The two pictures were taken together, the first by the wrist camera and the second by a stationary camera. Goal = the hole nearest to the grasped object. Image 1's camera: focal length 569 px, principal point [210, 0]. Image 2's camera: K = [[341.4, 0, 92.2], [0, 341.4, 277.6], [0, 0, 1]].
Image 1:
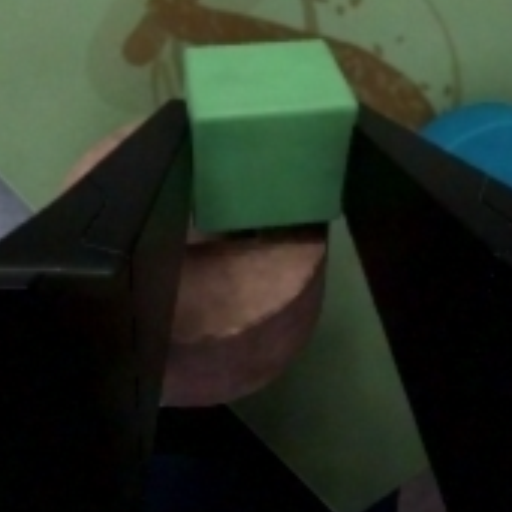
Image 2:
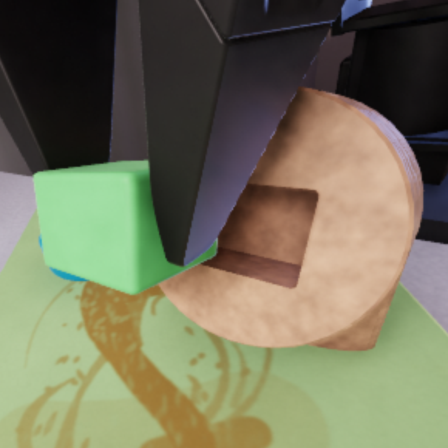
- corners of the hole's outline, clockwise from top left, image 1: [127, 167], [250, 158], [261, 238], [118, 248]
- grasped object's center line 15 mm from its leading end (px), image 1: [262, 127]
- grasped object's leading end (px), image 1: [258, 186]
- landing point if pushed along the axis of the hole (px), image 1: [259, 215]
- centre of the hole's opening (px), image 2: [238, 230]
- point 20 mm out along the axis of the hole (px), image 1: [181, 127]
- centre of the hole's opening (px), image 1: [189, 200]
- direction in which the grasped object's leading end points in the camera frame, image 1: [0.00, 0.88, 0.48]
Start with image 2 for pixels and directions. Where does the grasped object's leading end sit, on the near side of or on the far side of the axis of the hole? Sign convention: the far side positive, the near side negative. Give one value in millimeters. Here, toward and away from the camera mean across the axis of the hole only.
10.1
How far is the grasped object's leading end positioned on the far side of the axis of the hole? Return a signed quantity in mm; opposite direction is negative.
10.1
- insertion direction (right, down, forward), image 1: [0.05, 0.86, 0.50]
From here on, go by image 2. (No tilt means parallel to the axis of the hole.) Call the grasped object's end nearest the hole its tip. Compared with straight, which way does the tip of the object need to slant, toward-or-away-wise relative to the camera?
Away from the camera
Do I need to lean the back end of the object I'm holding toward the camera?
Yes.
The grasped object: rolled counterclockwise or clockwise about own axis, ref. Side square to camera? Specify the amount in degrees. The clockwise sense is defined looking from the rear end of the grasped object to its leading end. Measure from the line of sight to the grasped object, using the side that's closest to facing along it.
16° clockwise
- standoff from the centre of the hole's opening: 8.3 mm
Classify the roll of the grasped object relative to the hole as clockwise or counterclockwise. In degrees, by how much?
4° counterclockwise
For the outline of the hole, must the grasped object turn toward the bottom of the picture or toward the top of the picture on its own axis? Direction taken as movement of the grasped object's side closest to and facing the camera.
down
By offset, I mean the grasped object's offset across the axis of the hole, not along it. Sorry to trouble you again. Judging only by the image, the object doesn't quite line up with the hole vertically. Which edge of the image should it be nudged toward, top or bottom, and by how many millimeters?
Bottom, 11.0 mm
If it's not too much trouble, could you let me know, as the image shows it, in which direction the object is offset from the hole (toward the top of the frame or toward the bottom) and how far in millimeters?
Toward the top of the frame, 11.0 mm
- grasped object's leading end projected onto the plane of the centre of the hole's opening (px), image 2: [186, 199]
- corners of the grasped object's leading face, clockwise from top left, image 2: [122, 160], [224, 157], [219, 256], [125, 239]
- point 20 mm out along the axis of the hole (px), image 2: [193, 252]
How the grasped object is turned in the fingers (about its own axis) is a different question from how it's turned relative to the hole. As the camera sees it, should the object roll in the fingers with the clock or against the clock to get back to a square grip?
with the clock
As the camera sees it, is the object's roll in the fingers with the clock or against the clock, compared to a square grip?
against the clock
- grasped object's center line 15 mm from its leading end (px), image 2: [122, 217]
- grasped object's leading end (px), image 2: [167, 205]
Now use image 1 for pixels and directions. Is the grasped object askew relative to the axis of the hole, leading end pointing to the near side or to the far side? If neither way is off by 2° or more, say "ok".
ok
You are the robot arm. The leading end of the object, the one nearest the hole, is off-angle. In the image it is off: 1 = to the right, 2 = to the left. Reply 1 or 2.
2
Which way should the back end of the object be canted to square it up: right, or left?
It should be canted left.
